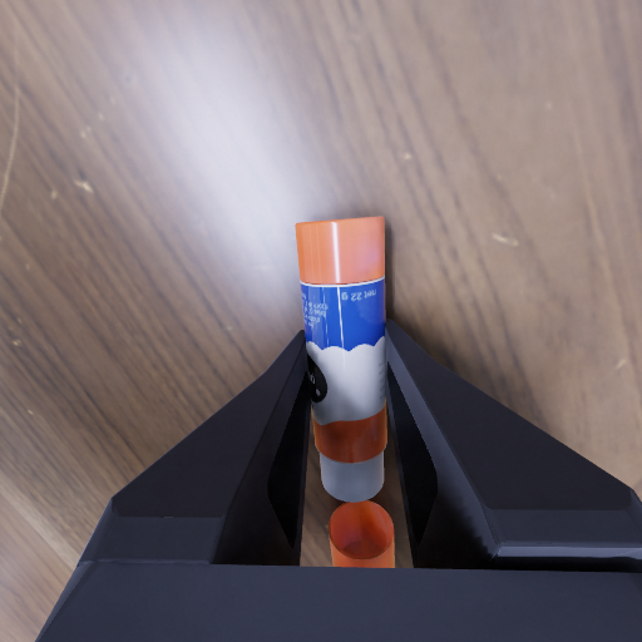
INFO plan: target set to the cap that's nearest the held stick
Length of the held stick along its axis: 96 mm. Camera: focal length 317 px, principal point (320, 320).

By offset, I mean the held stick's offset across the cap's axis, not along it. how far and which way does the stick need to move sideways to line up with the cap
1.7 mm right
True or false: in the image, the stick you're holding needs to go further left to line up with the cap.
False
